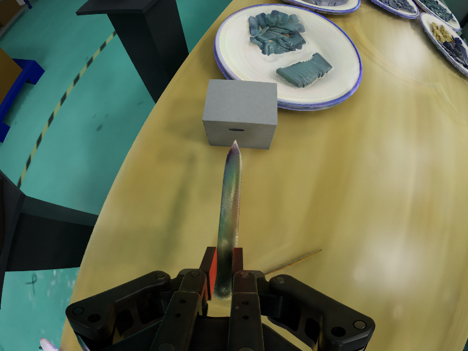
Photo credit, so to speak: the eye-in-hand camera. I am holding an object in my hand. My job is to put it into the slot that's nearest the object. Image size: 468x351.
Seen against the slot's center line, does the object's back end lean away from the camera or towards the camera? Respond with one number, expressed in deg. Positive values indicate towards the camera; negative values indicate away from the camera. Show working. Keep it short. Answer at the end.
If it were straight, the object would be seen about 65° from end-on
It's seen about 57° from end-on
Its back end leans 65 - 57 = 8° towards the camera, so its leading end points away from the camera
Answer: 8

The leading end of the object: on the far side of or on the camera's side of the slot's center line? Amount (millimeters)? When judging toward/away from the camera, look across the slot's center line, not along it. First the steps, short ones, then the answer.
Leading end at [235, 140], slot at [236, 129]
Gap along the axis ≈ 13.1 mm
Pushed straight in, it lands at [236, 127]
Its miss has a component of 2.6 px towards the camera
Scale that way ≈ 0.49 px/mm
Offset = 2.6 / 0.49 = 5.3 mm
Answer: 5.3 mm to the camera's side
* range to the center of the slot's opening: 21.7 cm
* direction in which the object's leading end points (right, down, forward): [0.07, -0.91, 0.41]
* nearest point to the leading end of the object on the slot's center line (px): [235, 142]
